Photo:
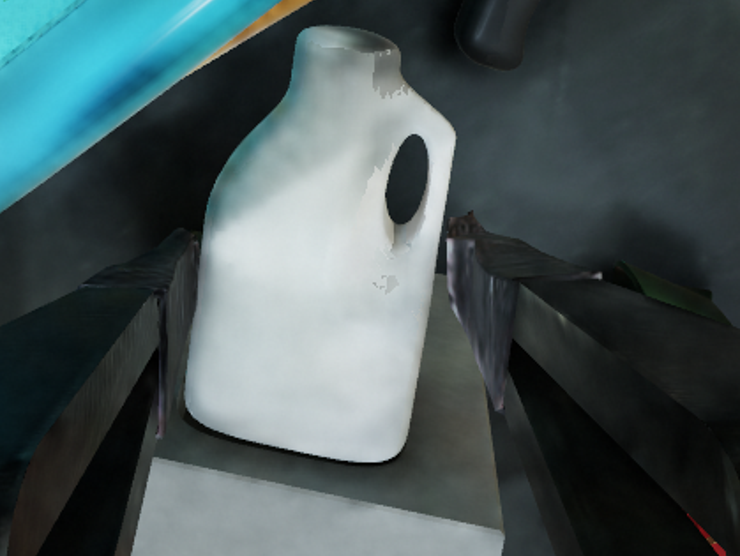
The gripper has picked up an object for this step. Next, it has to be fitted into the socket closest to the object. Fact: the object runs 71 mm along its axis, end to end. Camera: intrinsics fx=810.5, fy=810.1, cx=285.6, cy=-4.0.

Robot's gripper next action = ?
Tilt the object's rear end 2.9° toward the camera, pivoting on its leading end. Move the object 3.6 mm away from the camera. Then push it straight in.
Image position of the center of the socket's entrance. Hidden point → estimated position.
(295, 392)
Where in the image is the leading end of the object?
(297, 400)
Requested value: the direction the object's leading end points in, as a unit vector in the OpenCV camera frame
[-0.13, 0.98, 0.18]
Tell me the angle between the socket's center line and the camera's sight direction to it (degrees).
51.2°
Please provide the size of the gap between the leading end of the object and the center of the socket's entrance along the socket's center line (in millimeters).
1.2 mm
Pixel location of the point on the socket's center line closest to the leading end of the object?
(296, 386)
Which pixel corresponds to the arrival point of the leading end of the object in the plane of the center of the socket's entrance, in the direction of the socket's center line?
(296, 406)
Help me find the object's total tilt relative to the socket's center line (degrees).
3.1°
